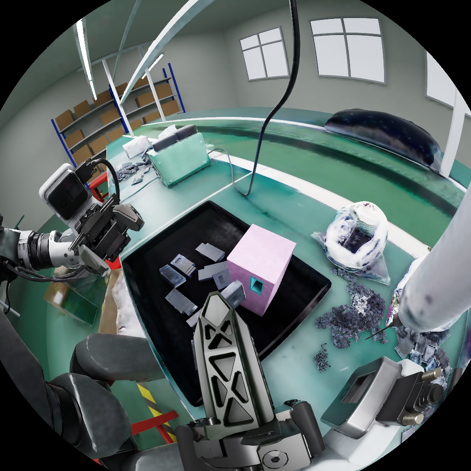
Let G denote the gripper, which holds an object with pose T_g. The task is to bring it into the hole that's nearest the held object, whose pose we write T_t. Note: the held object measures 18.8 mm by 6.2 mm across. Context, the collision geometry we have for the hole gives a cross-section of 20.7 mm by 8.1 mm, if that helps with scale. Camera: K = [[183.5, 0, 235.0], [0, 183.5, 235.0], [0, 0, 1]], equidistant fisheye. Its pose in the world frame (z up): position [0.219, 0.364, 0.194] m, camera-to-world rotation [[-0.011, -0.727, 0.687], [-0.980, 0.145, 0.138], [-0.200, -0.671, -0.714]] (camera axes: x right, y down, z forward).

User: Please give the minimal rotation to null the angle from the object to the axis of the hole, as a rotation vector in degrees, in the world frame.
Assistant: [-3, -5, 12]
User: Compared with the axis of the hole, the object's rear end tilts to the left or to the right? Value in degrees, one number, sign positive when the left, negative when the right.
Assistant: 14
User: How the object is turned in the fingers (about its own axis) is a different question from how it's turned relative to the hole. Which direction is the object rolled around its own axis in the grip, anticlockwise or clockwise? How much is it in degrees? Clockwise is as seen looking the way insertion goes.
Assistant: 3 deg anticlockwise
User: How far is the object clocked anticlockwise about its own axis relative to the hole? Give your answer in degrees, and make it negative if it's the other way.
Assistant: 14
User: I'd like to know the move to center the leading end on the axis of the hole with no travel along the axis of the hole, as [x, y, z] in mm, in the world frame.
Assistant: [-4.0, -5.9, -2.8]
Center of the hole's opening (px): [256, 286]
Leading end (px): [241, 289]
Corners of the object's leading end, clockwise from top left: [235, 278], [242, 283], [246, 298], [240, 293]
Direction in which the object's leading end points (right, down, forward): [0.72, -0.54, 0.45]
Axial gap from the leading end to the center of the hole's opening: 7 mm
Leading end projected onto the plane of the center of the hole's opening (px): [247, 280]
